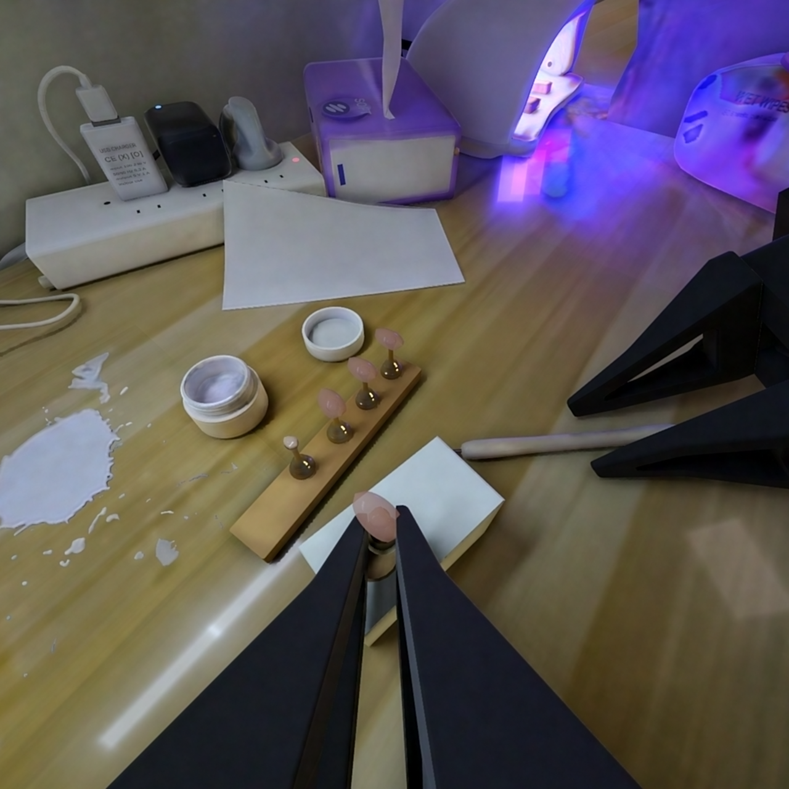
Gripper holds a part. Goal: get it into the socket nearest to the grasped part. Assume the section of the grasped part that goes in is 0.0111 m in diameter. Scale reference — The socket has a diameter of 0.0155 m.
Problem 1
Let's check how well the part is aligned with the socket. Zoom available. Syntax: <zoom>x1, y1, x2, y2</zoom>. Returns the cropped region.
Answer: <zoom>320, 490, 440, 610</zoom>
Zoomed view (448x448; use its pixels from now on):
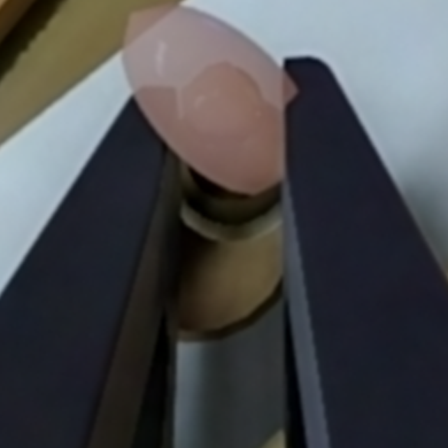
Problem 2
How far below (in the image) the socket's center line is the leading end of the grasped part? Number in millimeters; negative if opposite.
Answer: -3.7
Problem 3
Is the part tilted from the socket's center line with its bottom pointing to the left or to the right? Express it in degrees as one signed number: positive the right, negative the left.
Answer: 0
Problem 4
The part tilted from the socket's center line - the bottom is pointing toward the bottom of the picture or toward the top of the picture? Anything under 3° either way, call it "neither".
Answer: up
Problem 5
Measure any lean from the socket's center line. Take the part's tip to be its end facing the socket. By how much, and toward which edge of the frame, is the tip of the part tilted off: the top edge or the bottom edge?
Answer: 5° toward the top edge
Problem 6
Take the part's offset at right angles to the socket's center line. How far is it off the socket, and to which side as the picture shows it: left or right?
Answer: 3.0 mm to the right
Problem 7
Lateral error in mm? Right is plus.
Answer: 3.0 mm
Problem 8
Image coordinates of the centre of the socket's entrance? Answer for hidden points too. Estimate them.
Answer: (197, 226)
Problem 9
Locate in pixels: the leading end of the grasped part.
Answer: (234, 168)
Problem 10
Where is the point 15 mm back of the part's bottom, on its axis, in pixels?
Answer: (227, 129)
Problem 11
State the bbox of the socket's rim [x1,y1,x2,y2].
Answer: [102, 129, 292, 330]
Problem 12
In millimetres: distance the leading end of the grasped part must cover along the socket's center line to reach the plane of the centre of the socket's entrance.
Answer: Hard to tell from nearly end-on: probably 0 to 9 mm. A look from the side would settle it.
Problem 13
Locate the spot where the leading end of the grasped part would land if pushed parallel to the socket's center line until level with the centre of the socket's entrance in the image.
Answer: (235, 178)
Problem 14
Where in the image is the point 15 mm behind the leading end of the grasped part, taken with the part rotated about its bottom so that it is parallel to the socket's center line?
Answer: (228, 109)
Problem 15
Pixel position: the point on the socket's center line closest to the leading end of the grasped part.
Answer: (196, 216)
